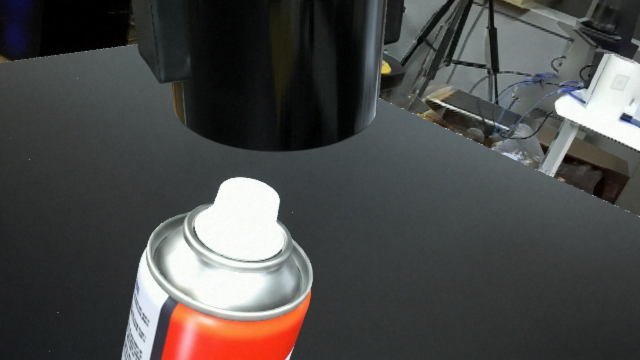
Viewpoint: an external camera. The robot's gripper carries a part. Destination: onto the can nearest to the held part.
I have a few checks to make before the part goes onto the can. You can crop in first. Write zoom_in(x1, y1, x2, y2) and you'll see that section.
zoom_in(90, 0, 380, 290)
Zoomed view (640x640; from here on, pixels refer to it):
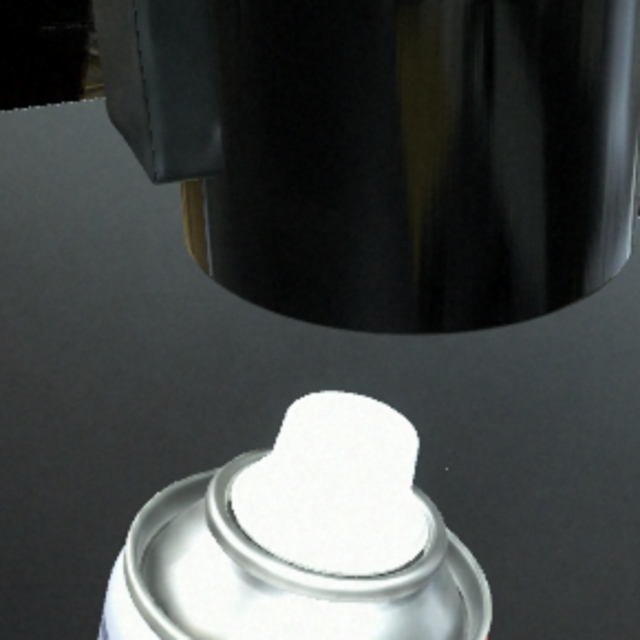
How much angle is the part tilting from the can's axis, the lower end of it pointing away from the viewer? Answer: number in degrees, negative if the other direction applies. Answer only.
+8
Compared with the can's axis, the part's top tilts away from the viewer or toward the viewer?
toward
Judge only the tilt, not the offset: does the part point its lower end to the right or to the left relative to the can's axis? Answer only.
right
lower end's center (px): (413, 218)
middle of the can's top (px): (355, 423)
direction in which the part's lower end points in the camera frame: [-0.04, 0.82, 0.57]
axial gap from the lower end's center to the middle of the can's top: 28.9 mm
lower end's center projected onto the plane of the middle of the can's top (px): (356, 423)
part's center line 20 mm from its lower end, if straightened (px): (458, 56)
